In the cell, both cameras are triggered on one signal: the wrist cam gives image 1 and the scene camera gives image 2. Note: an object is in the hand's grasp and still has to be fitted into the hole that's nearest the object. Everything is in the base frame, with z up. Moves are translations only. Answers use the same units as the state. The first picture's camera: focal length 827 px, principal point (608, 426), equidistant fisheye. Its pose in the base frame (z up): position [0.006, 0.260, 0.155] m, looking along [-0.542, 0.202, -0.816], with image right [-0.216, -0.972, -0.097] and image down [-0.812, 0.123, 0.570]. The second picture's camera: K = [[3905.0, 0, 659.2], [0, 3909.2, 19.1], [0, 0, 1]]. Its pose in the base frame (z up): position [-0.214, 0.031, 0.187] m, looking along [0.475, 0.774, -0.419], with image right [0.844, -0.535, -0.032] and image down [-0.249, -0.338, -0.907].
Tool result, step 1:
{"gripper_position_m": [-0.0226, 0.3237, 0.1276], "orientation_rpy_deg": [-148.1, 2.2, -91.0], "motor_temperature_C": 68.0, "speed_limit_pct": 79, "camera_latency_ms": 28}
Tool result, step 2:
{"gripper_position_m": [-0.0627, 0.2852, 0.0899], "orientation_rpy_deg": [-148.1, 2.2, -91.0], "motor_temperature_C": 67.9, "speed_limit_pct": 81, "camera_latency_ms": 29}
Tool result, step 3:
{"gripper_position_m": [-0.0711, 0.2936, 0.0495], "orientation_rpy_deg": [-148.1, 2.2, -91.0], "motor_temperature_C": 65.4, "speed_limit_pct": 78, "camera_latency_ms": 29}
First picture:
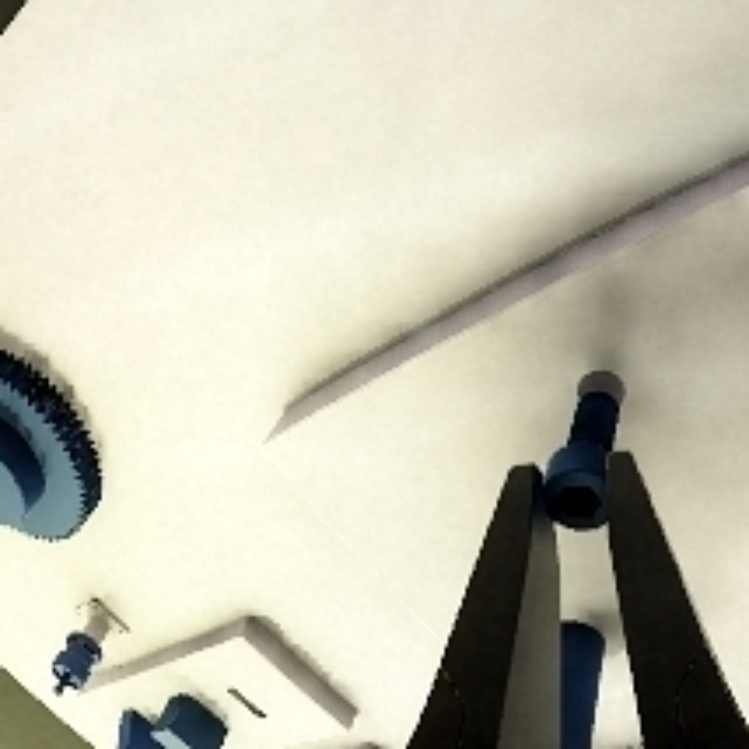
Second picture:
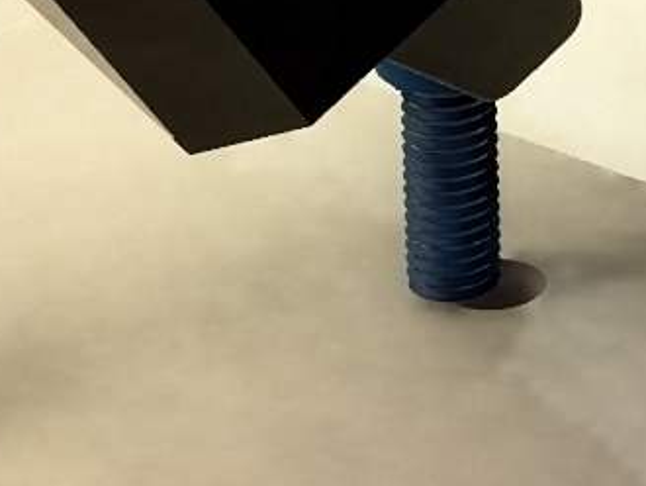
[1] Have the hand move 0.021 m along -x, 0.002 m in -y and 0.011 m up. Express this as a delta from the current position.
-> [-0.0210, -0.0020, 0.0110]

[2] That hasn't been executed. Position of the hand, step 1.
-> [-0.0226, 0.3237, 0.1276]

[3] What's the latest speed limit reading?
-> 78%

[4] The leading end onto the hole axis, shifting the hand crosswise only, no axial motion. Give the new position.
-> [-0.0680, 0.2923, 0.0495]
